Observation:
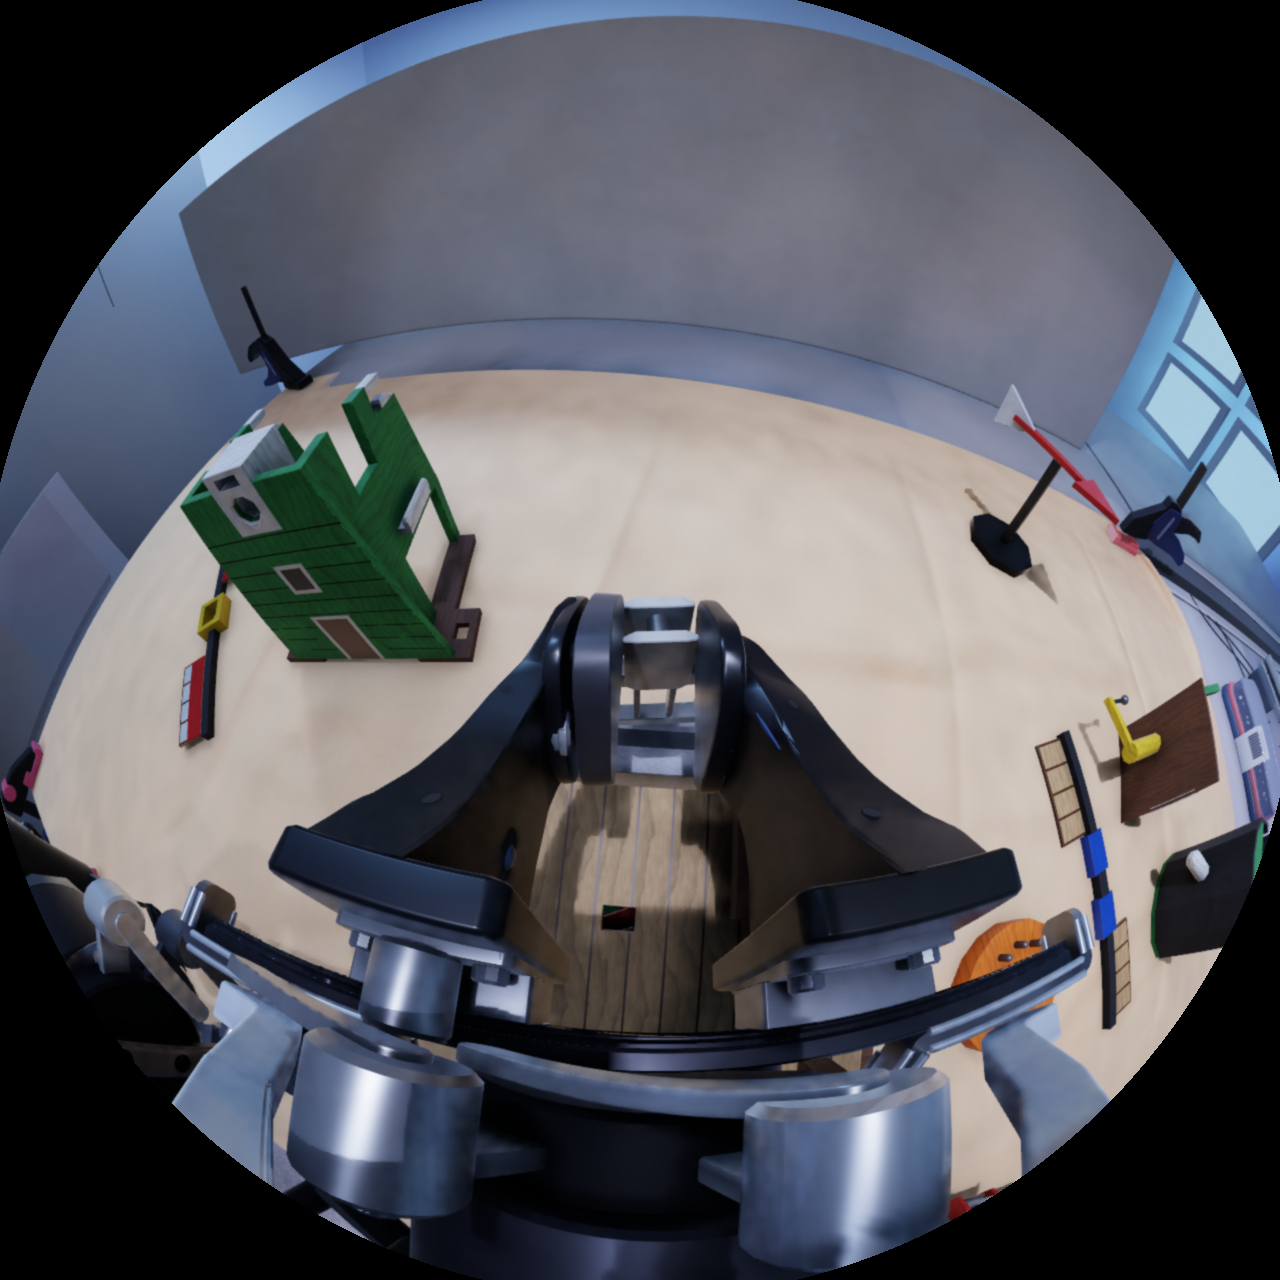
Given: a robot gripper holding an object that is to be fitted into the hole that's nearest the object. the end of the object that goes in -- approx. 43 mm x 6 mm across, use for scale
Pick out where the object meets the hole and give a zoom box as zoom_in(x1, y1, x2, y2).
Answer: zoom_in(510, 590, 730, 810)
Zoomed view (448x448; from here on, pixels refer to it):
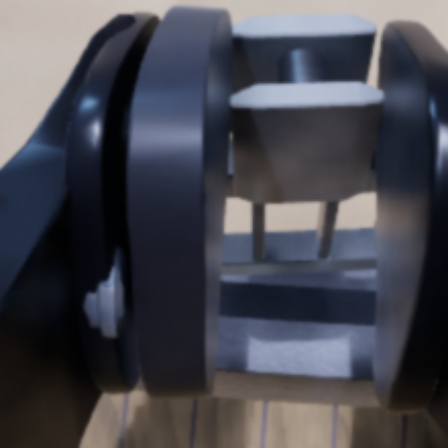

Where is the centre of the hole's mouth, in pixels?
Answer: (296, 303)

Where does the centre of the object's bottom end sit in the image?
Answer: (288, 265)

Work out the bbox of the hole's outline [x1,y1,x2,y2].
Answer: [179, 278, 410, 327]

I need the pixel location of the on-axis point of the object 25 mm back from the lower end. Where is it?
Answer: (293, 206)

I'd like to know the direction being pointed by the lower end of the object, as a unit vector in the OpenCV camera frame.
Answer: [-0.01, 0.52, 0.85]

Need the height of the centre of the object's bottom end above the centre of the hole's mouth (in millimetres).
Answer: 14.1

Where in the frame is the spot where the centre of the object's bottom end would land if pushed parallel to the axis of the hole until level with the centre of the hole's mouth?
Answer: (286, 292)

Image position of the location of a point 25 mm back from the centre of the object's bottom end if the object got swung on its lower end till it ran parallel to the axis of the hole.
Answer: (292, 206)

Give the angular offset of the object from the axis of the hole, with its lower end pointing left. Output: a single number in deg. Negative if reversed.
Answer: 0

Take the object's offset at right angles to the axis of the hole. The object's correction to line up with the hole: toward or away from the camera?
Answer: Toward

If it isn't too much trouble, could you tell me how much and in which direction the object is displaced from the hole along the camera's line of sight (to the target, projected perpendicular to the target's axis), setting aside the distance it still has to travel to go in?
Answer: 2.2 mm away from the camera

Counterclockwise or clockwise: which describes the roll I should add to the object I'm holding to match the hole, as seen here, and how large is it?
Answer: Clockwise, 6°.

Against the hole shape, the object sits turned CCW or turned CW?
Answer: CCW

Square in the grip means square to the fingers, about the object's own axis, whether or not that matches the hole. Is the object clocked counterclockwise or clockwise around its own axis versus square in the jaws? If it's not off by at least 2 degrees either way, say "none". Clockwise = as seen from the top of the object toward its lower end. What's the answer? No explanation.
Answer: counterclockwise

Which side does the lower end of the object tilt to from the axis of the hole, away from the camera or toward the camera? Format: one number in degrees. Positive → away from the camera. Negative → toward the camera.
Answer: 0
